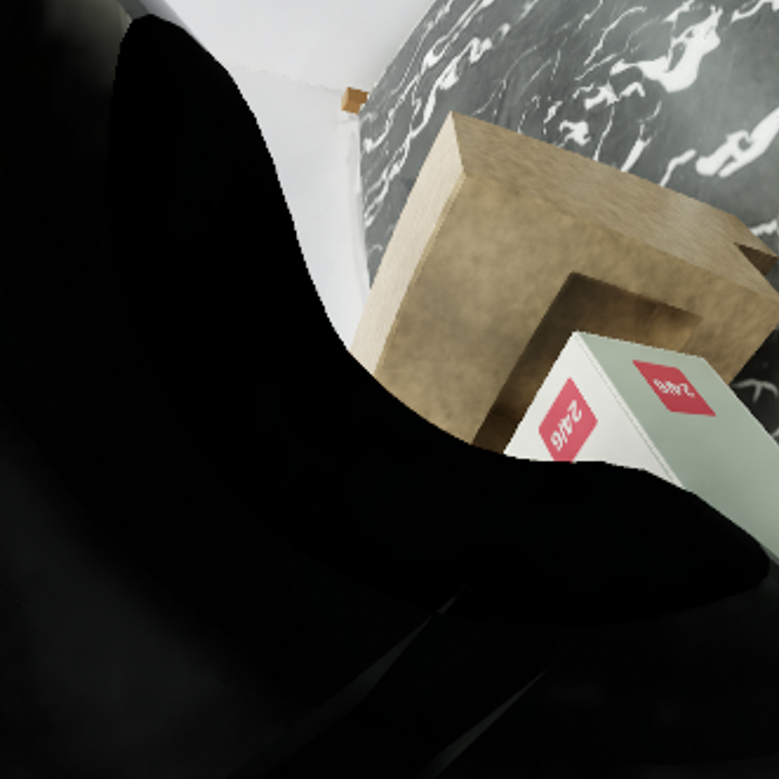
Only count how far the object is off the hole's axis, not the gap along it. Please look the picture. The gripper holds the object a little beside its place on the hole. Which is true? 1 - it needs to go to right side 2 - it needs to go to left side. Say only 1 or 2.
1

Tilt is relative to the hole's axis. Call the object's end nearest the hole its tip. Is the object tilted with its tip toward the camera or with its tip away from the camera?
It's tilted 2° with its tip toward the camera.

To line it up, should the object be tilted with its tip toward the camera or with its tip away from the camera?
Tilt it 2° with its tip away from the camera.

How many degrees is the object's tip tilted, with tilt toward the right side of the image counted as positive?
-7°

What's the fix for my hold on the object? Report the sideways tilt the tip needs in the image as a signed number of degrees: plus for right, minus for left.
7°
